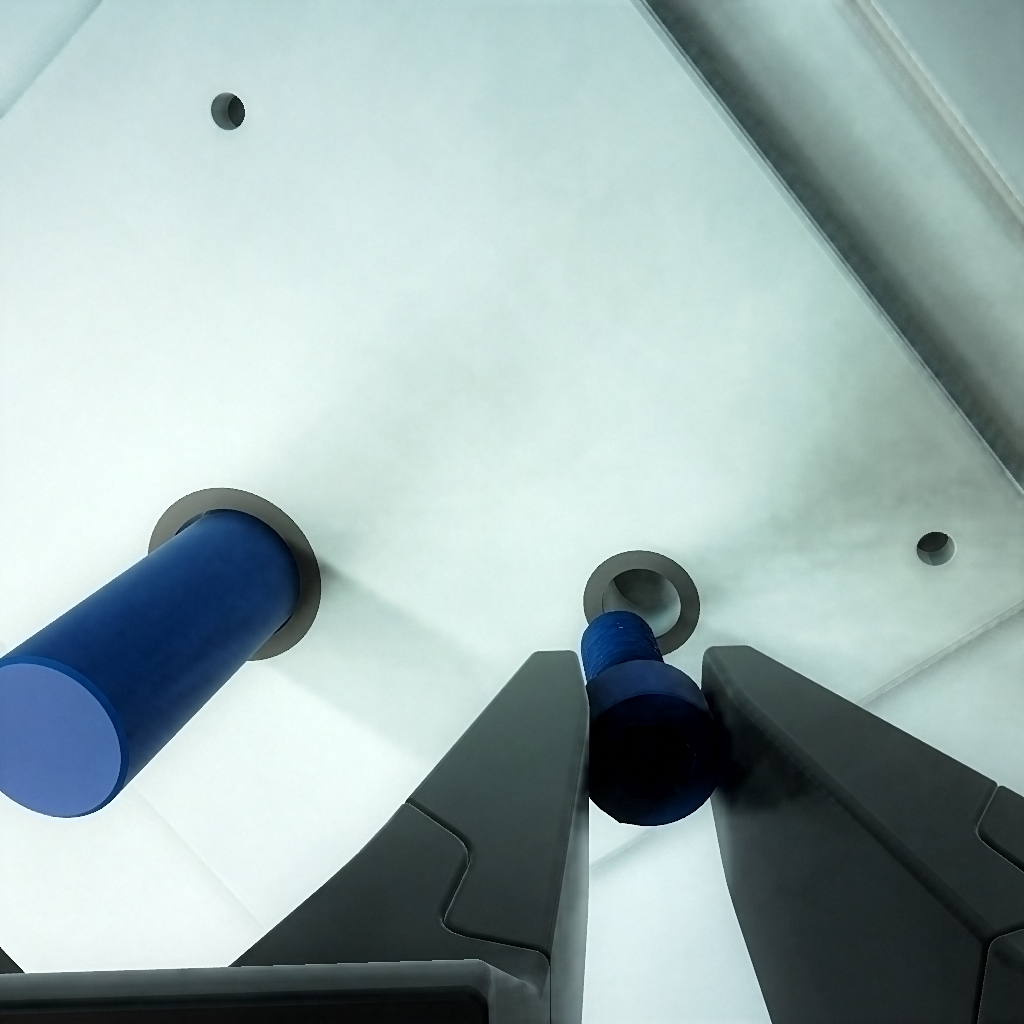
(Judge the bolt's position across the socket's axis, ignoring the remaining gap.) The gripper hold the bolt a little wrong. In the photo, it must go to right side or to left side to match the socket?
Right side

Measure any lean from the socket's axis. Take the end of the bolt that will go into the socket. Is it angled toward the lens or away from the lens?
Away from the lens

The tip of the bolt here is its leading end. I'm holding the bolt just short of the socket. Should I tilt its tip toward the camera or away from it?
Toward the camera.

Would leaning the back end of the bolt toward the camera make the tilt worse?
Yes

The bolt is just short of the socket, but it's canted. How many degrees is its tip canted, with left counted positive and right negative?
+11°

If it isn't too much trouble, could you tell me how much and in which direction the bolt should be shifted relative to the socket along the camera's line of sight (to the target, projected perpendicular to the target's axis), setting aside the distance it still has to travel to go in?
2.7 mm toward the camera

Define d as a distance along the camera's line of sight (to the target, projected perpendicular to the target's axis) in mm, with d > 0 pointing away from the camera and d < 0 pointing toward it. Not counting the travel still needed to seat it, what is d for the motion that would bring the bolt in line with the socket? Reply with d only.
-2.7

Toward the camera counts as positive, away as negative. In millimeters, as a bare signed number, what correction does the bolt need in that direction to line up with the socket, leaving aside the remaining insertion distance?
2.7
